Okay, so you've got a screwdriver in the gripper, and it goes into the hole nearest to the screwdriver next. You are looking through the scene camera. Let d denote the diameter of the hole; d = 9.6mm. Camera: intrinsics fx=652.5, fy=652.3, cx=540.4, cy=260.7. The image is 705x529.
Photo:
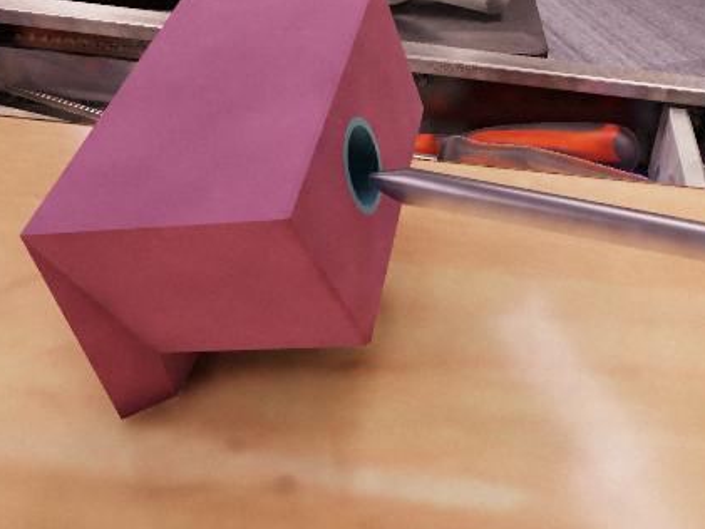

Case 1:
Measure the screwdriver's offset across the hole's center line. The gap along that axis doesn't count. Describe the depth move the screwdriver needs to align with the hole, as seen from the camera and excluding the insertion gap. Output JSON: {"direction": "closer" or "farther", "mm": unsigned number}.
{"direction": "farther", "mm": 2.6}
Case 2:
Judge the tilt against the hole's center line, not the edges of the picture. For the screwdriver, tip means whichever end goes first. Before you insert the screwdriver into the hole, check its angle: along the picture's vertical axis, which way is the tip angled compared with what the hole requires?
Up
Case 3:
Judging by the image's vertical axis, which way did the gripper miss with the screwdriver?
Down
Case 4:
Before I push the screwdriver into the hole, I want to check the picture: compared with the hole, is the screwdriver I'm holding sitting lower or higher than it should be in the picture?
lower
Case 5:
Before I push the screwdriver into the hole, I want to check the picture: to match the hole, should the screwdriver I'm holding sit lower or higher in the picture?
higher
